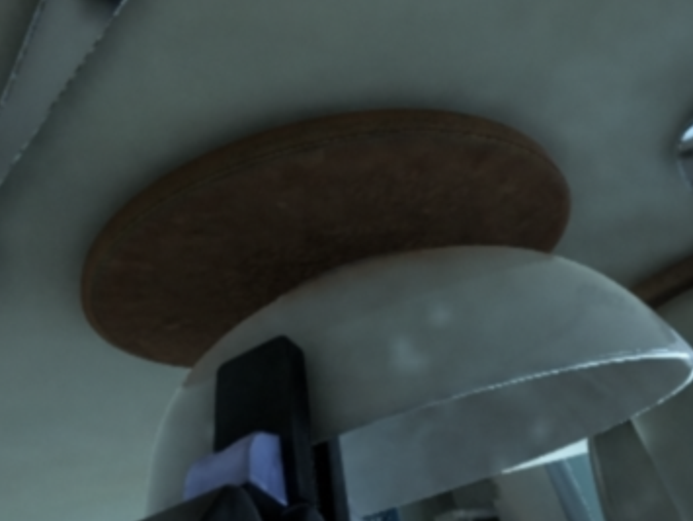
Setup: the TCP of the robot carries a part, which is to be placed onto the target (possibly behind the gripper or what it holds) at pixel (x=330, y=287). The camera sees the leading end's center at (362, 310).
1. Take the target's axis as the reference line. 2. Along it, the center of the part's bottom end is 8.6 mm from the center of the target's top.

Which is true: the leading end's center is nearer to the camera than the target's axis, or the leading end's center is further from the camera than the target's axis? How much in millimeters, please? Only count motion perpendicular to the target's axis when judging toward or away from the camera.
8.8 mm further
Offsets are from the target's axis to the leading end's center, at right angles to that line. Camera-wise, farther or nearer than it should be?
Farther
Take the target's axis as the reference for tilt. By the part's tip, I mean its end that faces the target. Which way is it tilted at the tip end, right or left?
left
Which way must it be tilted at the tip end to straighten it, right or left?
right
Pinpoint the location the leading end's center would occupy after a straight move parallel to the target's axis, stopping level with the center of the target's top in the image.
(357, 290)
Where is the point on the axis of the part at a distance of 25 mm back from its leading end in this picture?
(385, 374)
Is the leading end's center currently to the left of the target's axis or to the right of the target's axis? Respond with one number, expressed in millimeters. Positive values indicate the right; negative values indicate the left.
+9.9
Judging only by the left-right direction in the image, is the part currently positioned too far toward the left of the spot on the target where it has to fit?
No
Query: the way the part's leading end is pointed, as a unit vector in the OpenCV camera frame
[-0.22, -0.74, 0.64]
